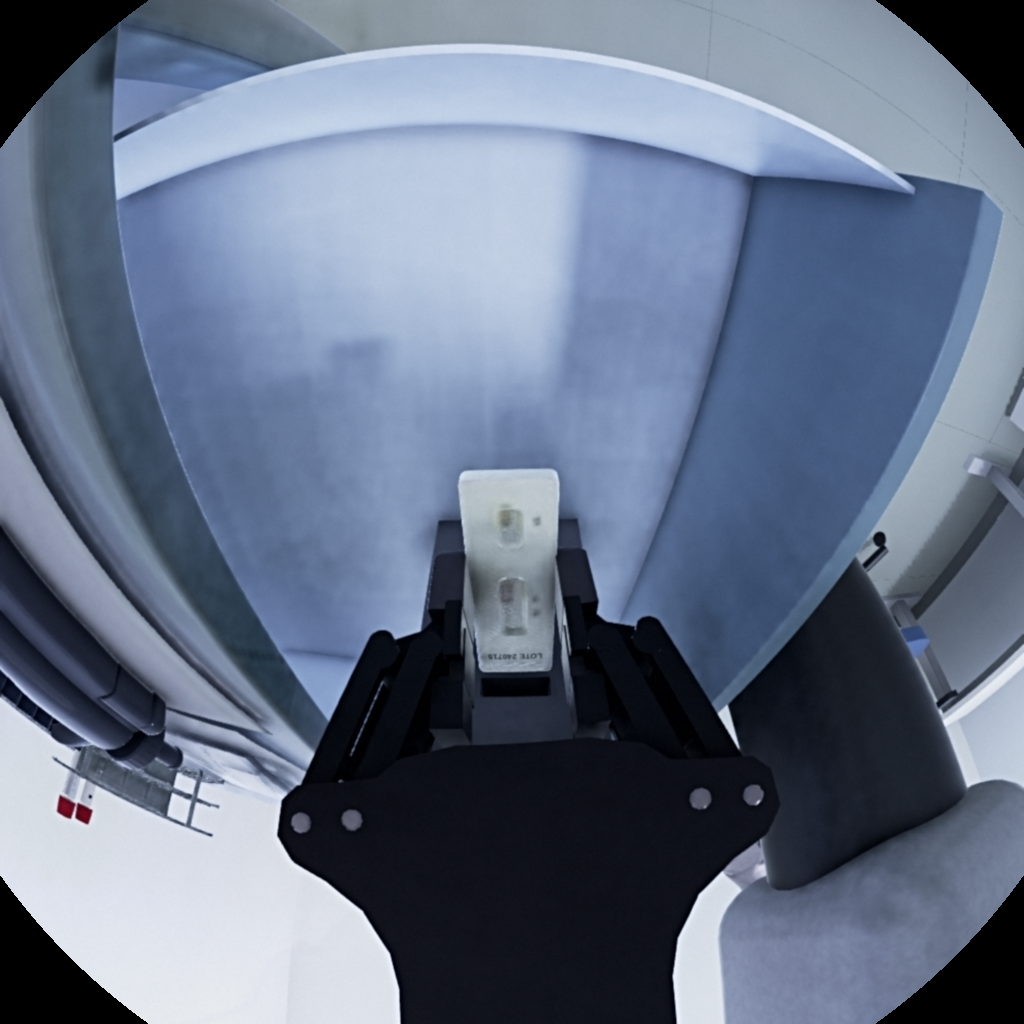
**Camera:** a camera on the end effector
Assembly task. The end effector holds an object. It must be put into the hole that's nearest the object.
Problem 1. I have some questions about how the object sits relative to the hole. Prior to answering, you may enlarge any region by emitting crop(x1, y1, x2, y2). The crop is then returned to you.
crop(300, 350, 720, 770)
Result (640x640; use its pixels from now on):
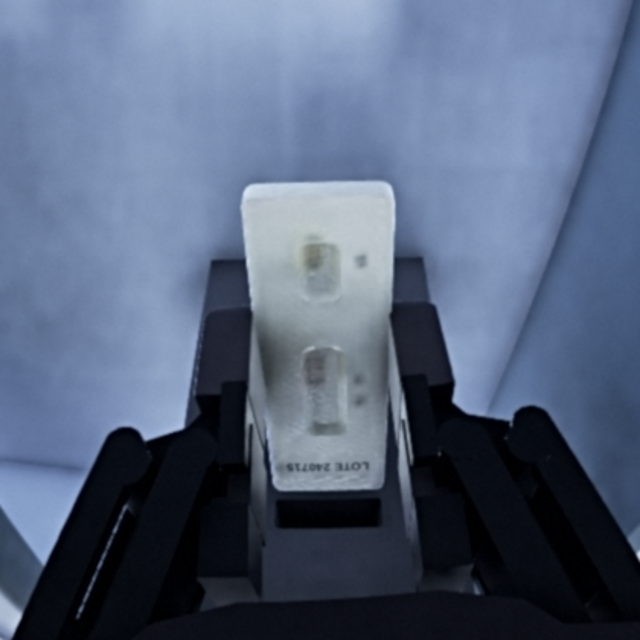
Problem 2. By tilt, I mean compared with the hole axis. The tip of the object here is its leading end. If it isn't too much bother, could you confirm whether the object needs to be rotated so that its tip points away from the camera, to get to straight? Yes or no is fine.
Yes
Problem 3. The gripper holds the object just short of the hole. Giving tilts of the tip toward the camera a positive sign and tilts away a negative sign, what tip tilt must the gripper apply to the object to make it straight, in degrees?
-10°
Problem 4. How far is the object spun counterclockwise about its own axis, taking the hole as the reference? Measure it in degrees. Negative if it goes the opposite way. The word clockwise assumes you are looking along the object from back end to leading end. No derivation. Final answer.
0
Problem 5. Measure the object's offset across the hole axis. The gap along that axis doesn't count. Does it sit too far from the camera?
No.
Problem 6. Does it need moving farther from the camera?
Yes.
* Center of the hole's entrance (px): (328, 513)
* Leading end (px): (328, 482)
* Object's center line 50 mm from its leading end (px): (321, 288)
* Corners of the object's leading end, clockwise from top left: (275, 473), (382, 471), (383, 489), (274, 491)
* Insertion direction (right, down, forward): [0.01, 0.75, 0.66]
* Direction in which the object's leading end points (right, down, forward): [0.03, 0.86, 0.51]
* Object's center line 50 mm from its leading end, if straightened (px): (327, 325)
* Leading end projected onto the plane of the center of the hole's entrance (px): (329, 525)
